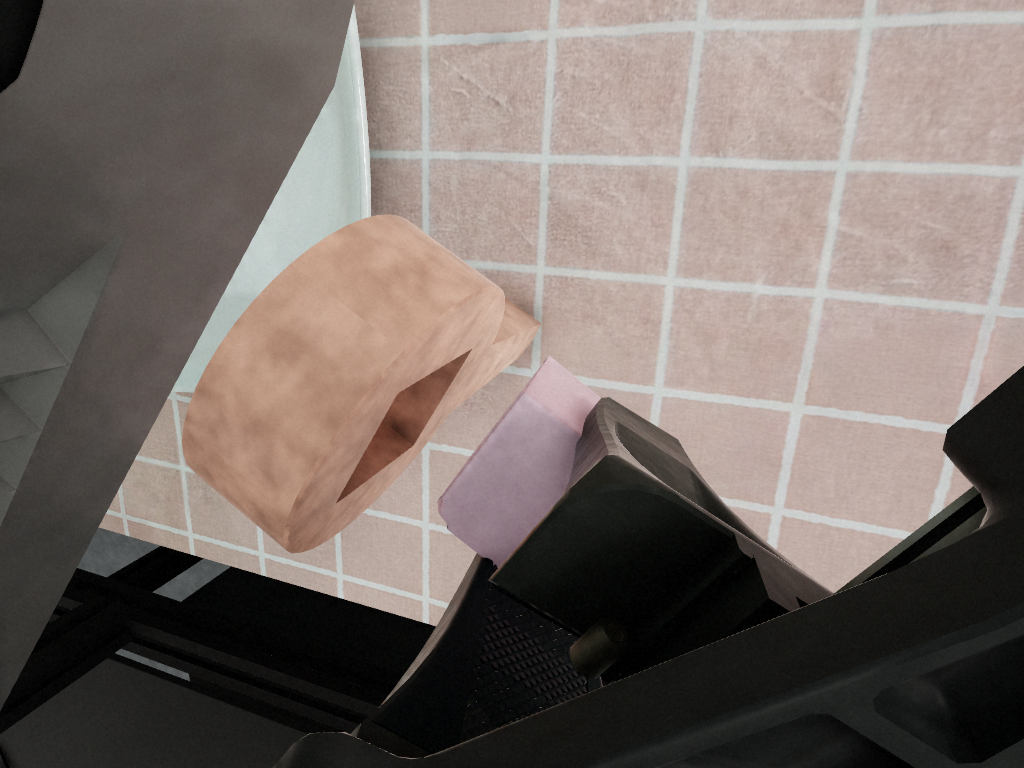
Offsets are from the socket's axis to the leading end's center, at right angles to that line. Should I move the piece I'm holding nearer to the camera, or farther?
I should move it farther.

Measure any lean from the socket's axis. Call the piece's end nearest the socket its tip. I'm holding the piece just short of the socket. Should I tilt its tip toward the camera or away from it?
Away from the camera.

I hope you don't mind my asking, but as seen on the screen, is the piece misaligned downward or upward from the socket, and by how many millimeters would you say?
Upward, 11.4 mm

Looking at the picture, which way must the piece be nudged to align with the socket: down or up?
Down
